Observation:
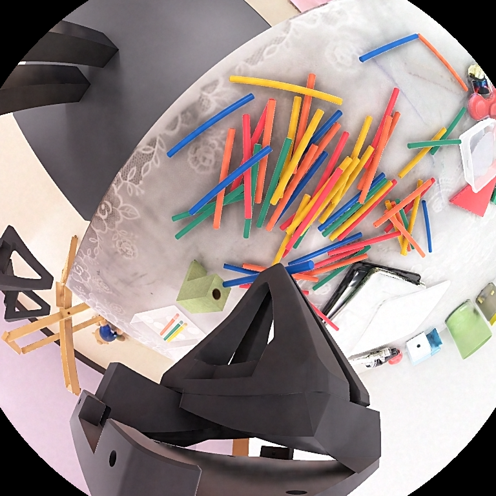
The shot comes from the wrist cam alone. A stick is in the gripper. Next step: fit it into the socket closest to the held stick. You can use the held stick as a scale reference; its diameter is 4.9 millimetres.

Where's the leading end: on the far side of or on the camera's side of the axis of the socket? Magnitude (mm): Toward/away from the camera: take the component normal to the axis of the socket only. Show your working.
Leading end at (224, 284), socket at (216, 294)
Gap along the axis ≈ 0.5 mm
Pushed straight in, it lands at (224, 284)
Its miss has a component of 9.6 px away from the camera
Scale that way ≈ 0.97 px/mm
Offset = 9.6 / 0.97 = 9.9 mm
Answer: Far side, 9.9 mm
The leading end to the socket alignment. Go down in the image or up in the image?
Down
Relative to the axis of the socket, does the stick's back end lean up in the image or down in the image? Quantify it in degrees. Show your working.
Leading end at (224, 284)
50 mm back along its center line: (274, 273)
If it were straight, that would be at (283, 270)
The difference has a component of 1.2 px down in the image
At about 1.71 px/mm, that's 1.2 / 1.71 = 0.7 mm
Its back end leans asin(0.7 / 50) = 1° that way, so its leading end points up in the image
Answer: Down, 1°
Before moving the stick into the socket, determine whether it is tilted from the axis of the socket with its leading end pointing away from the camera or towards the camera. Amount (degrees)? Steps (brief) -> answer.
Leading end at (224, 284)
50 mm back along its center line: (274, 273)
If it were straight, that would be at (283, 270)
The difference has a component of 8.2 px towards the camera
At about 0.81 px/mm, that's 8.2 / 0.81 = 10.1 mm
Its back end leans asin(10.1 / 50) = 12° that way, so its leading end points away from the camera
Answer: Away, 12°
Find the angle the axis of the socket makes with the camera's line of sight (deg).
43°
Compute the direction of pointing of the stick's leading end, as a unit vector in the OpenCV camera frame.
[-0.64, 0.26, 0.72]
